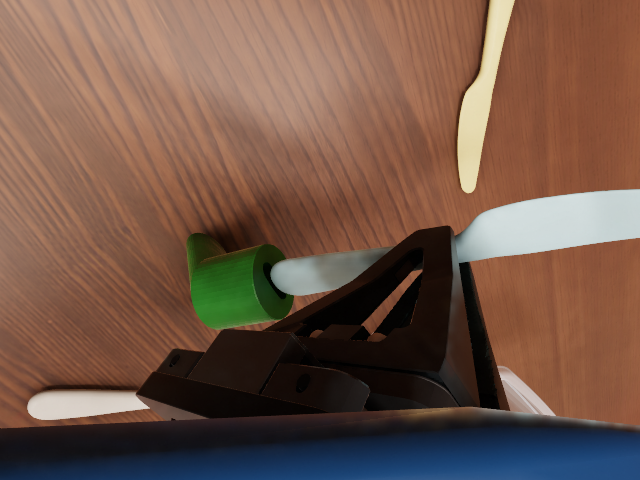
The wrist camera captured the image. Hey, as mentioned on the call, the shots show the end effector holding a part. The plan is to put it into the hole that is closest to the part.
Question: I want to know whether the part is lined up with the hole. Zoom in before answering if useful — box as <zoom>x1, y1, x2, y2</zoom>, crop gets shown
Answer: <zoom>210, 200, 380, 370</zoom>
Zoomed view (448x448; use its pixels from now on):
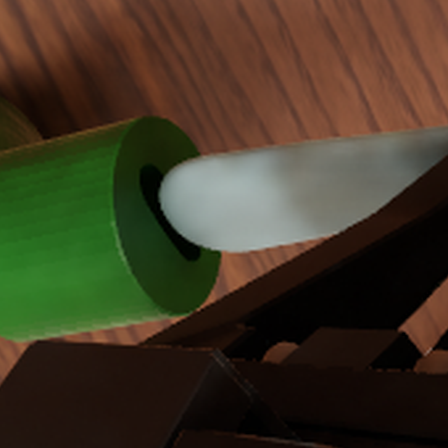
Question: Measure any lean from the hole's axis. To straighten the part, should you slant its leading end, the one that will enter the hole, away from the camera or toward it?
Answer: toward
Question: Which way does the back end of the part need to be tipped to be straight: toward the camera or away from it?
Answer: The back end needs to be tipped away from the camera.
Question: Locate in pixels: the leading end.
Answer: (171, 213)
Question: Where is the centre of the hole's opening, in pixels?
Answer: (171, 213)
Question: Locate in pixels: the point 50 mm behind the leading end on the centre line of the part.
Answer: (398, 175)
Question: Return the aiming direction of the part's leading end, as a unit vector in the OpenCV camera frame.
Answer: [-0.81, 0.18, 0.56]
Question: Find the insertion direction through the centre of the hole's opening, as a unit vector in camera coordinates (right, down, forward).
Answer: [-0.89, 0.21, 0.40]
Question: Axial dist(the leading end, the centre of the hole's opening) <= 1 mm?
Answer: Yes
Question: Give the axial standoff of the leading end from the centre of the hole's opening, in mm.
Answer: 0 mm
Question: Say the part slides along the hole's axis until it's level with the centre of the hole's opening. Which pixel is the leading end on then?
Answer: (170, 213)
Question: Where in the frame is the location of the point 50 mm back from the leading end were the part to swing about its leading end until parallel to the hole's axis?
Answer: (417, 162)
